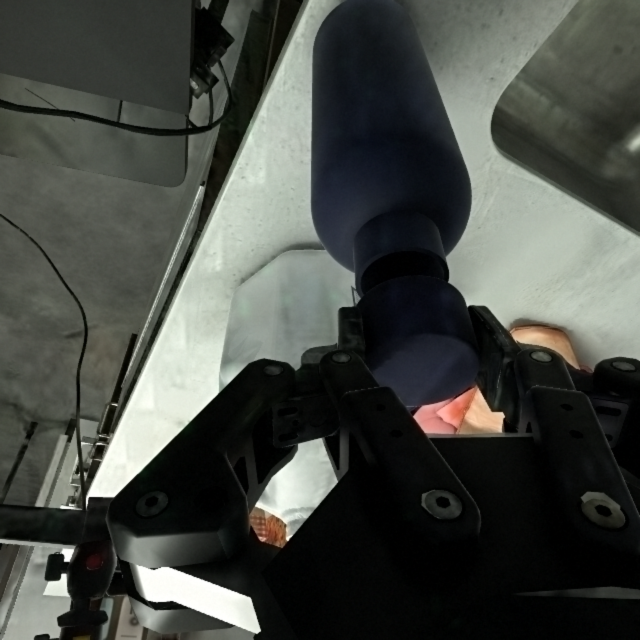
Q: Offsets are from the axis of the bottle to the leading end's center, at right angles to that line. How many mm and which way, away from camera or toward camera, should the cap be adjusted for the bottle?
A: 4.0 mm toward the camera.
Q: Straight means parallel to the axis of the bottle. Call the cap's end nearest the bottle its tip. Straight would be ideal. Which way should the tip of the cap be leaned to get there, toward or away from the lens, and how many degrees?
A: Toward the lens, 4°
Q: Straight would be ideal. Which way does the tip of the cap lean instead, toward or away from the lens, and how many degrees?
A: Away from the lens, 4°
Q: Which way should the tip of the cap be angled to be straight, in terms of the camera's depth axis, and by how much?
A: Toward the camera, 4°
